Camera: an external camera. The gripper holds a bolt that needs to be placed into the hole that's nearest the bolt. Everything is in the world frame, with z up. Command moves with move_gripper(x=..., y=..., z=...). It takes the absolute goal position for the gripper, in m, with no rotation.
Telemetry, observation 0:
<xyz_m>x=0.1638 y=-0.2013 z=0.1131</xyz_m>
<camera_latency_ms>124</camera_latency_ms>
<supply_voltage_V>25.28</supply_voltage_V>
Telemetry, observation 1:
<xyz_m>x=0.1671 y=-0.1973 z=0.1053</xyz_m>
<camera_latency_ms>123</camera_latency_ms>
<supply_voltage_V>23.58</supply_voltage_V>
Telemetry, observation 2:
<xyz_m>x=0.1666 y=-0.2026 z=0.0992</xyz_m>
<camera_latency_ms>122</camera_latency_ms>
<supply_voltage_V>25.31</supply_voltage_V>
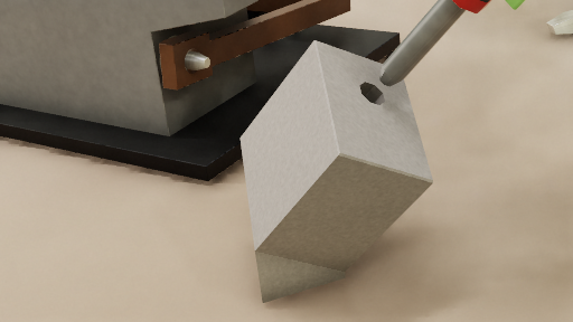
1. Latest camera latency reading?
122 ms
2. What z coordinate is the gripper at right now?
0.0992
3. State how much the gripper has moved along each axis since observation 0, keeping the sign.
x=0.0028 y=-0.0013 z=-0.0139
